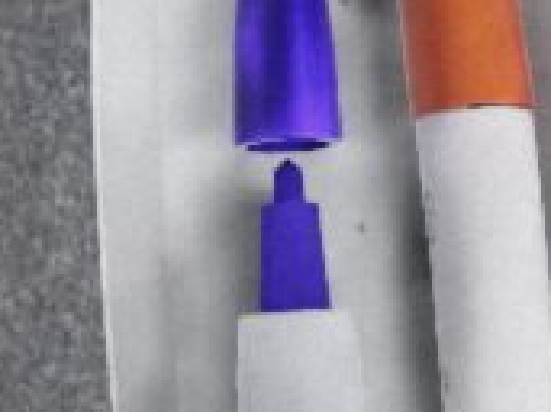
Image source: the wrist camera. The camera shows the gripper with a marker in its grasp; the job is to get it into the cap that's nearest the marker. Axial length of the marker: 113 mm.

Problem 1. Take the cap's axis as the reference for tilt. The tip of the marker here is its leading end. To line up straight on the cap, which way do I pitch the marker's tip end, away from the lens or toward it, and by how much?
Toward the lens, 6°
